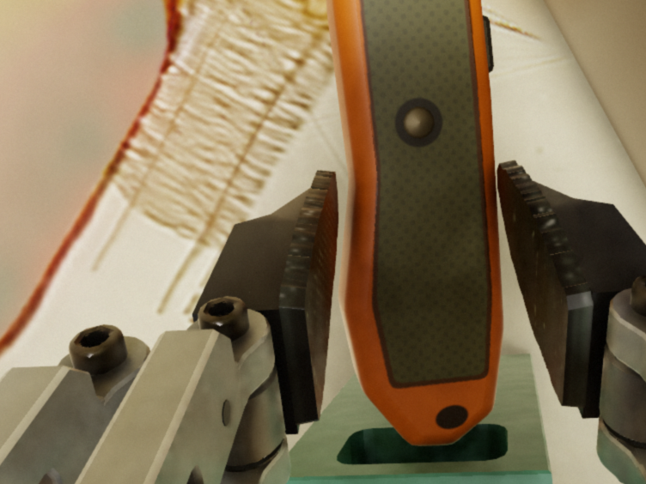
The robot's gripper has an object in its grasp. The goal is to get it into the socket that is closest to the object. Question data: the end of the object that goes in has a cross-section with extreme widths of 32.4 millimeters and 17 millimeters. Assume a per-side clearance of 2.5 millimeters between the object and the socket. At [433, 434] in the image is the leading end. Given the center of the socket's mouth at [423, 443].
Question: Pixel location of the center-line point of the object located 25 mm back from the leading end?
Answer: [424, 327]

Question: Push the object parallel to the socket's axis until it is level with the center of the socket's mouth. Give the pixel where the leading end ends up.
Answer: [434, 444]

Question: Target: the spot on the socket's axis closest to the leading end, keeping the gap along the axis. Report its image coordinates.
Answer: [422, 432]

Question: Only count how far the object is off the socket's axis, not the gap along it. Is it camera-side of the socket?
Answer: Yes.

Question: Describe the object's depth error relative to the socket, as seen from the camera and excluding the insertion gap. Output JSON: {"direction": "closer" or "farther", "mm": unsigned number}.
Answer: {"direction": "closer", "mm": 1.6}

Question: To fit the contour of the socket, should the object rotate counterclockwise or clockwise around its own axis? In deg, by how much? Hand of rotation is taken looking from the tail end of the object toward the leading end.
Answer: 21° clockwise

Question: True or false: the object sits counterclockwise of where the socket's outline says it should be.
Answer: True.

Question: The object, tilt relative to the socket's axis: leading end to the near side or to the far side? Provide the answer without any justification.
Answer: far side

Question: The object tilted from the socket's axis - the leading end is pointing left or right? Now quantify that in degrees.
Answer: 0°

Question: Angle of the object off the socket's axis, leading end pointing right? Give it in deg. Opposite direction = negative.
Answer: 0

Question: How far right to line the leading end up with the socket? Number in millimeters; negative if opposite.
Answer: -2.4

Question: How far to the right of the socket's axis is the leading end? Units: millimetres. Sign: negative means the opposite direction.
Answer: 2.4

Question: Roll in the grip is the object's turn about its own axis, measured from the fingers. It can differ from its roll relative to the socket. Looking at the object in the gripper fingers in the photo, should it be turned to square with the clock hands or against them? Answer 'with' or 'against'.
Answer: with

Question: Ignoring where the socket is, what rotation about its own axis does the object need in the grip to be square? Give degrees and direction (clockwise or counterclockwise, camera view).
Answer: 12° clockwise

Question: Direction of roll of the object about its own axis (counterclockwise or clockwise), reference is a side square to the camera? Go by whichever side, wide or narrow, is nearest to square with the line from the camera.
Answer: counterclockwise
